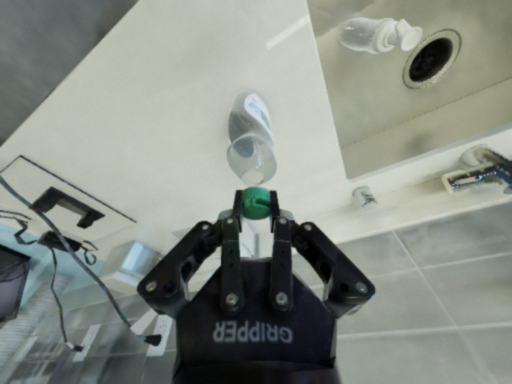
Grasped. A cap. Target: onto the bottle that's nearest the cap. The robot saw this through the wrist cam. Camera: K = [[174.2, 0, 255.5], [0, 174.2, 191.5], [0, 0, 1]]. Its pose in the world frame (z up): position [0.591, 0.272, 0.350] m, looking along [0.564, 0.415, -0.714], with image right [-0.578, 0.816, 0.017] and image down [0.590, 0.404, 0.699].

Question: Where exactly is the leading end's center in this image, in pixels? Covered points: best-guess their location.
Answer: (255, 195)
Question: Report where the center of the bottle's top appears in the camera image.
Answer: (252, 176)
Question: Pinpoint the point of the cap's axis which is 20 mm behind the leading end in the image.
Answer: (255, 213)
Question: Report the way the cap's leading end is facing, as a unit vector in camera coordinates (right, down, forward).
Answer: [0.00, -0.82, 0.57]
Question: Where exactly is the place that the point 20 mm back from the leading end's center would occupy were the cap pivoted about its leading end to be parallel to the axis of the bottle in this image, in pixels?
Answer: (256, 210)
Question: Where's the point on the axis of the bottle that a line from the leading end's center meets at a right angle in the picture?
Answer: (252, 193)
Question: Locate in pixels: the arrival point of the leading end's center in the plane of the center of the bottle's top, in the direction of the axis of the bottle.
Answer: (255, 178)
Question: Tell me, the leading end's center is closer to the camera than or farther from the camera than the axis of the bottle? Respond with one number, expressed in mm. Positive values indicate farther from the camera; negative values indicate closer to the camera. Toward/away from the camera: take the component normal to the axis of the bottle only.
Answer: 2.1
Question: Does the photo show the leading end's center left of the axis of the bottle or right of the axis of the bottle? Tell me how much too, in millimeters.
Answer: Right, 3.2 mm
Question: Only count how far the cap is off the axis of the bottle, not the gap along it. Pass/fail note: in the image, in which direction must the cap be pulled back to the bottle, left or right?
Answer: Left
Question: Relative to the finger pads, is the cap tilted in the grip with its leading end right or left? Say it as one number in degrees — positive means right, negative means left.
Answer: 0
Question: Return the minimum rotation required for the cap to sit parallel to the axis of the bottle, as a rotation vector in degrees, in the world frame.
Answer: [5, -9, 0]
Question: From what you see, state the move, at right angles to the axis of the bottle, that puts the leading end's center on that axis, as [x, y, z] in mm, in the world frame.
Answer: [0.1, -3.8, 0.0]
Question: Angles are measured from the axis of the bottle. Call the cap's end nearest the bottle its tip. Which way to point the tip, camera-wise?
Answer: Away from the camera.
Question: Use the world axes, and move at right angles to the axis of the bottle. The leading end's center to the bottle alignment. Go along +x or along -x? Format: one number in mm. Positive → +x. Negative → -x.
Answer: 0.1
